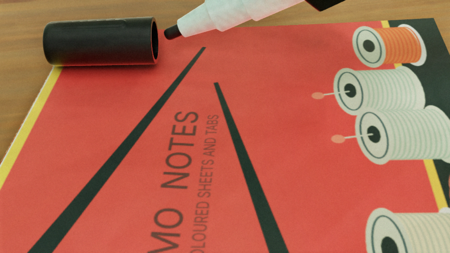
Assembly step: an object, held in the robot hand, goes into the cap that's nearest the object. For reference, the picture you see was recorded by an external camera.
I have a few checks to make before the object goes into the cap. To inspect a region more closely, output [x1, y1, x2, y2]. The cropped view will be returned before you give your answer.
[120, 0, 240, 120]
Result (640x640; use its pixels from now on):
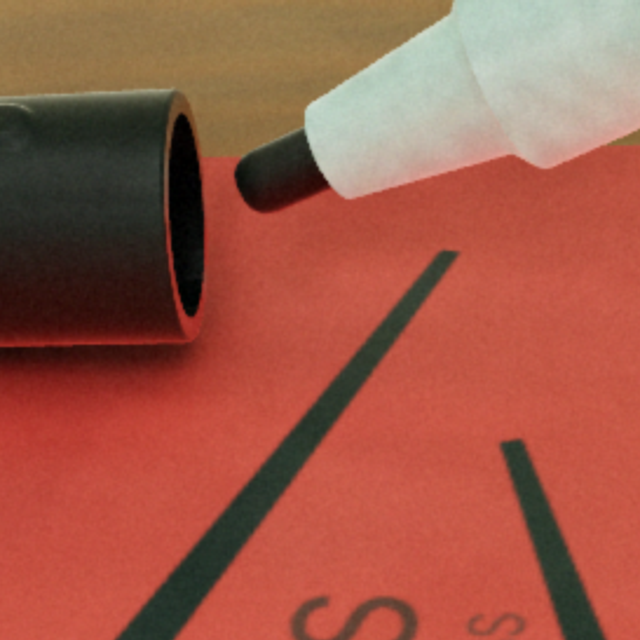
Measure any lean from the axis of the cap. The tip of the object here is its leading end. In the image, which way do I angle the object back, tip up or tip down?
Tip up
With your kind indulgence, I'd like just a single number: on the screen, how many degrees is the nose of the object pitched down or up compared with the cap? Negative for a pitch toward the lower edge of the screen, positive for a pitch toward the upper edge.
-20°
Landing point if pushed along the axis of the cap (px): (181, 192)
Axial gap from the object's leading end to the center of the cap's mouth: 3.9 mm
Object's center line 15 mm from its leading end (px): (463, 92)
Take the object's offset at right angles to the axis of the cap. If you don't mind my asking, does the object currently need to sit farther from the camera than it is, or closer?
farther
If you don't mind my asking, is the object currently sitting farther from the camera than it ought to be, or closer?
closer
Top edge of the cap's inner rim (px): (181, 112)
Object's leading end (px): (245, 190)
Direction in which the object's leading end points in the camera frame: [-0.87, 0.33, 0.35]
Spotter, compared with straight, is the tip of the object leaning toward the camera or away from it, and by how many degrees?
Away from the camera, 15°
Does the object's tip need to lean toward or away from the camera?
It needs to lean toward the camera.
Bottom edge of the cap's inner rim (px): (191, 318)
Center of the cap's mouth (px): (186, 215)
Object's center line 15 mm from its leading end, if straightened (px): (496, 181)
